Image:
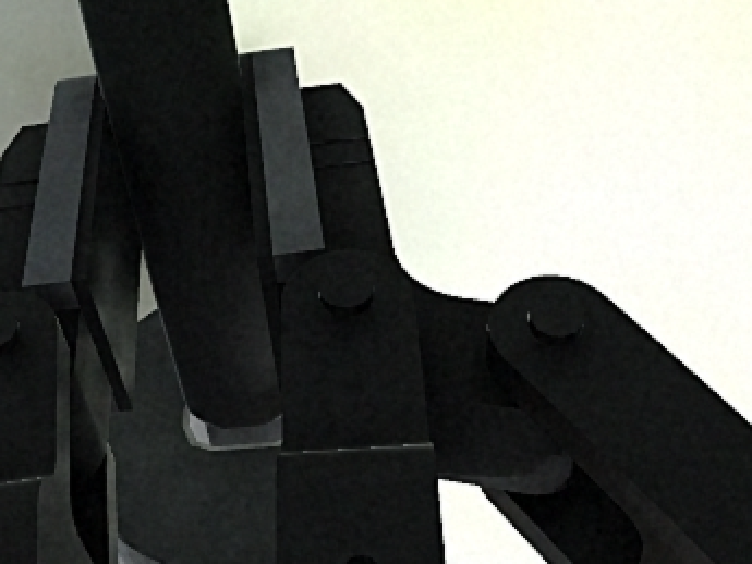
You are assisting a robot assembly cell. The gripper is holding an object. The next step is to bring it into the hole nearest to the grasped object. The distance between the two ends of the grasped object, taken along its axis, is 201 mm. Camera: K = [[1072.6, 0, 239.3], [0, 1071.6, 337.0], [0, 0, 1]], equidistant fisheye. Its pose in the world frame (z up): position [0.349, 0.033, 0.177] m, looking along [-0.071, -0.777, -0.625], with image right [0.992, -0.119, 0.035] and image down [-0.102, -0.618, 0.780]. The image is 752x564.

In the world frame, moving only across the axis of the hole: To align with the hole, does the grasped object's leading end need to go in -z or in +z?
-z
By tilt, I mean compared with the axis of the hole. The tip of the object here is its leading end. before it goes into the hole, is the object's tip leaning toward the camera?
yes
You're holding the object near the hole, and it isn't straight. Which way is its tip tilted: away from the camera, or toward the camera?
toward
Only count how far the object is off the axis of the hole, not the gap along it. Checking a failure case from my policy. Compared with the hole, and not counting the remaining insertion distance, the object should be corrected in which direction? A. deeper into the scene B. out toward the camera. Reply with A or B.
A
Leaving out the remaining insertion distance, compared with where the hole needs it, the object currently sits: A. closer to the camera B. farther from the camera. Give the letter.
A
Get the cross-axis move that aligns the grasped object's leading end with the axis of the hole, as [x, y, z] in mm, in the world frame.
[-1.2, 0.0, -8.2]
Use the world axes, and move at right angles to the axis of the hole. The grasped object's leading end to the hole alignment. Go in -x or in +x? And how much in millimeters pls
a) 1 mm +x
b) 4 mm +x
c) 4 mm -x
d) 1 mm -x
d
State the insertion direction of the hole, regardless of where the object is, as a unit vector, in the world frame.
[0.00, -1.00, 0.00]
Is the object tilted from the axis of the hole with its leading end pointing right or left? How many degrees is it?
1 deg right
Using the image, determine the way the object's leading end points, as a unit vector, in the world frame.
[0.02, -1.00, 0.07]
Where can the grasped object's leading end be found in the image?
x=244, y=409
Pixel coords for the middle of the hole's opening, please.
x=244, y=414
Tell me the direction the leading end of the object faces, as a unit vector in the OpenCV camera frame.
[0.14, 0.67, 0.73]
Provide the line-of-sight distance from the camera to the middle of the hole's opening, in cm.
18.3 cm
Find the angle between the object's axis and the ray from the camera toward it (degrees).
39
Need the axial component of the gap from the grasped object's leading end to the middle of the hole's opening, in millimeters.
13
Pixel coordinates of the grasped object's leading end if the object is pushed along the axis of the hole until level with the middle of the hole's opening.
x=253, y=454
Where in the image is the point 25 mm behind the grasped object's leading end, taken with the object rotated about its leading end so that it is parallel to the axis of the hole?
x=222, y=307
